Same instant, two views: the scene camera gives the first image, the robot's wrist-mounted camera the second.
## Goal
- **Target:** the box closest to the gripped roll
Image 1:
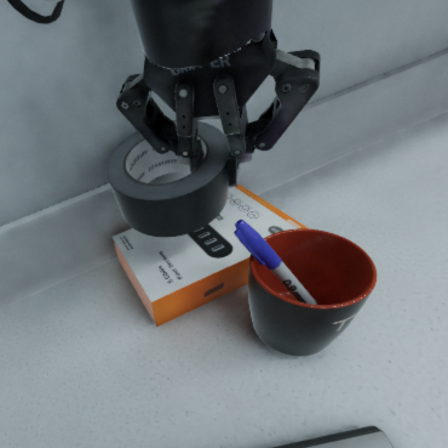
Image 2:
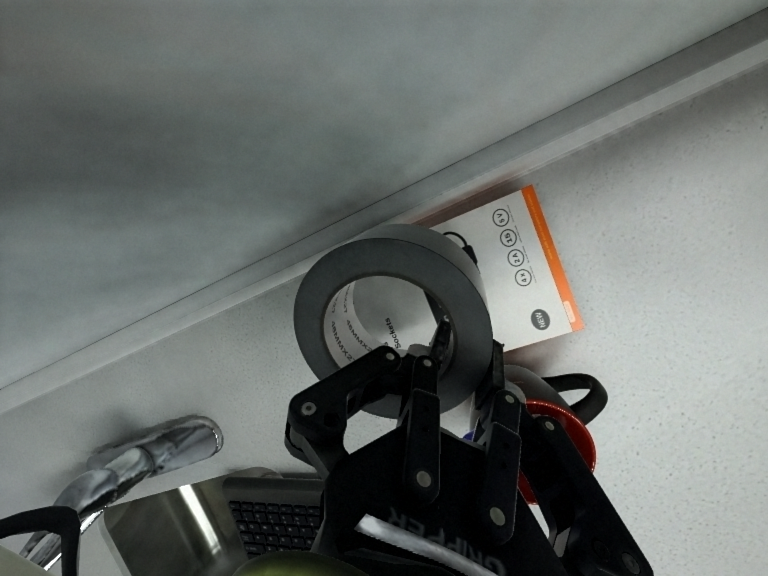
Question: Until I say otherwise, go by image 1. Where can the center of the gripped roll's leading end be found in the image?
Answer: (172, 195)

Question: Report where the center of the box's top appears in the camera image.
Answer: (202, 233)

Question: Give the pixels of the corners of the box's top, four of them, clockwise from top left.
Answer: (111, 236), (239, 183), (310, 229), (150, 302)

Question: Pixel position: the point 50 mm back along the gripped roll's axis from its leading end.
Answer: (165, 156)

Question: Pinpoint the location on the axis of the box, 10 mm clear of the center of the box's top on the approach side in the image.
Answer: (202, 226)

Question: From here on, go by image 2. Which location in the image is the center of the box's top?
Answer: (444, 298)

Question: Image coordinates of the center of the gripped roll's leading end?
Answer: (402, 304)

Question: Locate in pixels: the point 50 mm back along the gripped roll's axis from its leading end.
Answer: (385, 338)

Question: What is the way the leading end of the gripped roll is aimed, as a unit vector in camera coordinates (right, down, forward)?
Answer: [0.25, -0.35, 0.91]

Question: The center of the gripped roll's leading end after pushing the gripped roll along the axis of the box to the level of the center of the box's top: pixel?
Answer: (411, 291)

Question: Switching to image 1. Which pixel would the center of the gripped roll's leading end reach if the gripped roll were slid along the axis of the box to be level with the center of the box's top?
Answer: (177, 234)

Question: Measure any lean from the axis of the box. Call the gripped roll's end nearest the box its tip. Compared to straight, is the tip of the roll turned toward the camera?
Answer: No

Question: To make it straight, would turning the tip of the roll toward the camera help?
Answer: Yes

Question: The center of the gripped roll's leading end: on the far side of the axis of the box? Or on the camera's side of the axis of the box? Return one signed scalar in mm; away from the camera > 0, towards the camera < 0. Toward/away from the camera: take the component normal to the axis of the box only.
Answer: 3.1

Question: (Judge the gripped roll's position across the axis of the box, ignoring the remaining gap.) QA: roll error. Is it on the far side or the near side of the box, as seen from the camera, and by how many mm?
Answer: Far side, 3.1 mm

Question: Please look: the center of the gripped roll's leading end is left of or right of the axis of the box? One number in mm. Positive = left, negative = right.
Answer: 29.9

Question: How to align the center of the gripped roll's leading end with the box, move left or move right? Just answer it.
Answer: right

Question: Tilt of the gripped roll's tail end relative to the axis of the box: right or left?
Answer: left

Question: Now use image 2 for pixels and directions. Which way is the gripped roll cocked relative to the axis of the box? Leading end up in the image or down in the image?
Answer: up
